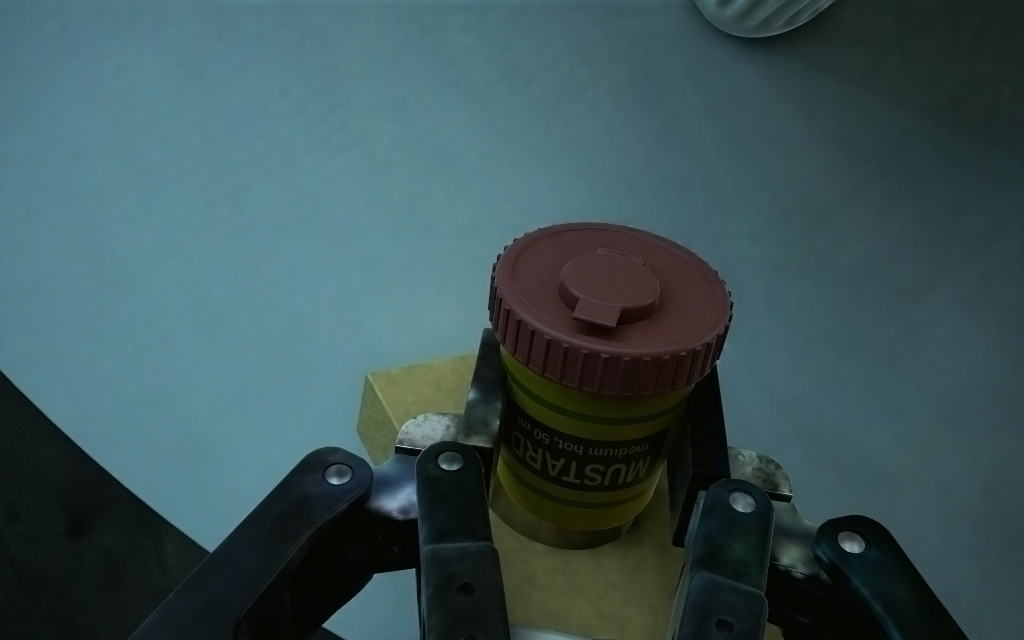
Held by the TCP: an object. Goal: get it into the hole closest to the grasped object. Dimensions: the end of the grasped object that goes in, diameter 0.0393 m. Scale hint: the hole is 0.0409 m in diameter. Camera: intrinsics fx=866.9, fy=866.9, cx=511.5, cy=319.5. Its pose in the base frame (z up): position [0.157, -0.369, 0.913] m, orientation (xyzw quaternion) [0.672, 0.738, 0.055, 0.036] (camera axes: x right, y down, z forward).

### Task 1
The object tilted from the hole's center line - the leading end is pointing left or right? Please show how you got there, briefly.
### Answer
Leading end at [575, 470]
50 mm back along its center line: [609, 298]
If it were straight, that would be at [642, 308]
The difference has a component of 33.8 px left
At about 4.95 px/mm, that's 33.8 / 4.95 = 6.8 mm
Its rear end leans asin(6.8 / 50) = 8° that way, so its leading end points right
Final answer: Right

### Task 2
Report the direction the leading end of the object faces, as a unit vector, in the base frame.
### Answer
[0.88, 0.00, -0.48]

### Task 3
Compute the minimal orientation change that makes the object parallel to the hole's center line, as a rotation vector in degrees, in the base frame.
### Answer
[-4, 2, -7]

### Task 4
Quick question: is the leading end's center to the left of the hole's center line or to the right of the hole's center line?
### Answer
Right

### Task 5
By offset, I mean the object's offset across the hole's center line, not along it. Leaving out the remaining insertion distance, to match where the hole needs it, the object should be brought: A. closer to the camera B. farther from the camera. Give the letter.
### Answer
B

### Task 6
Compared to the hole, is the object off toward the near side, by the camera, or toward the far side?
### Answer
Toward the near side, 1.6 mm.

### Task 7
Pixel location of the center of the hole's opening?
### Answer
[557, 479]

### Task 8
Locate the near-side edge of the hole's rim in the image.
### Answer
[532, 540]

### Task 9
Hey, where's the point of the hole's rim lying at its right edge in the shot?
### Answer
[636, 512]

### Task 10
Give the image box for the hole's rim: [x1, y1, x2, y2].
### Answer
[475, 418, 638, 549]

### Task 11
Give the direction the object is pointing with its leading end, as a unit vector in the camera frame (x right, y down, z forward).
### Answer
[-0.10, 0.80, 0.59]

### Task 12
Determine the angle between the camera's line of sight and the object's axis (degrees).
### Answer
45 deg

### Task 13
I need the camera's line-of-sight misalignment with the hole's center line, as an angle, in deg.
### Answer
44 deg

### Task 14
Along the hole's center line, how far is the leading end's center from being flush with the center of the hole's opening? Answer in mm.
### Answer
6.9 mm

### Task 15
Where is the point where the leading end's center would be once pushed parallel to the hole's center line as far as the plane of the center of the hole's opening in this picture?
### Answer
[567, 488]
